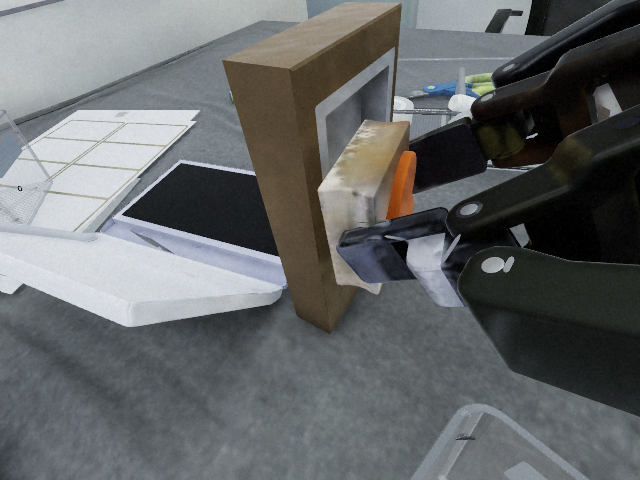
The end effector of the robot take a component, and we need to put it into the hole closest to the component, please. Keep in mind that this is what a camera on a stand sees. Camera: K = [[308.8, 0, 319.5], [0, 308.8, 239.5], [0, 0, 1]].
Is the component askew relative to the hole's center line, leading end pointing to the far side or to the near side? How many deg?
4.4 deg to the near side

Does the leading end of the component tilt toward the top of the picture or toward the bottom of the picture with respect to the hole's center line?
Down

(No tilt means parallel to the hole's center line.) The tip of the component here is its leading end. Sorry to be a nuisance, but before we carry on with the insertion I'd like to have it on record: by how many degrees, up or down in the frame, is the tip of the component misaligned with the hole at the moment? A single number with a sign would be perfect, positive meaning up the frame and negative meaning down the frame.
-9.1°

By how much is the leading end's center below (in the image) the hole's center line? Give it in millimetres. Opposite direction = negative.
23

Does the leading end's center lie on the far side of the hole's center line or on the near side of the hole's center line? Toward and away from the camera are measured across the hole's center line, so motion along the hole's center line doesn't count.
Near side

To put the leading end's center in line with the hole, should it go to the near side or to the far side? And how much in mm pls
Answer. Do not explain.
14 mm to the far side

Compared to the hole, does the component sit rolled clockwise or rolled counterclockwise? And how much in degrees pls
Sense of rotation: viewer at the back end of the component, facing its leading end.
0.3 deg counterclockwise

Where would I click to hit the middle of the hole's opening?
(360, 150)

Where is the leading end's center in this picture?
(349, 203)

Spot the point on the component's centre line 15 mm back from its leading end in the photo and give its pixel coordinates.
(385, 209)

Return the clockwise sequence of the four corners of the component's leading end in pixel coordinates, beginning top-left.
(364, 118), (370, 212), (336, 285), (316, 189)

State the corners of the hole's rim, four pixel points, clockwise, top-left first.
(325, 116), (389, 64), (382, 170), (334, 229)

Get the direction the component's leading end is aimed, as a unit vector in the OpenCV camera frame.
[-0.90, -0.18, 0.39]

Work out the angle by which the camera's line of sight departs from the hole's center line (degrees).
66.6

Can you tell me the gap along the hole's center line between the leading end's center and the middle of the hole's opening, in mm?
8

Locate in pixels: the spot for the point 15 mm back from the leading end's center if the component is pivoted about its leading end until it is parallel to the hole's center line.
(383, 215)

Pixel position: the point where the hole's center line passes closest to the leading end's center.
(377, 154)

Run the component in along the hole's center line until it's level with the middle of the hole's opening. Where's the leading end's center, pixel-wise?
(332, 198)
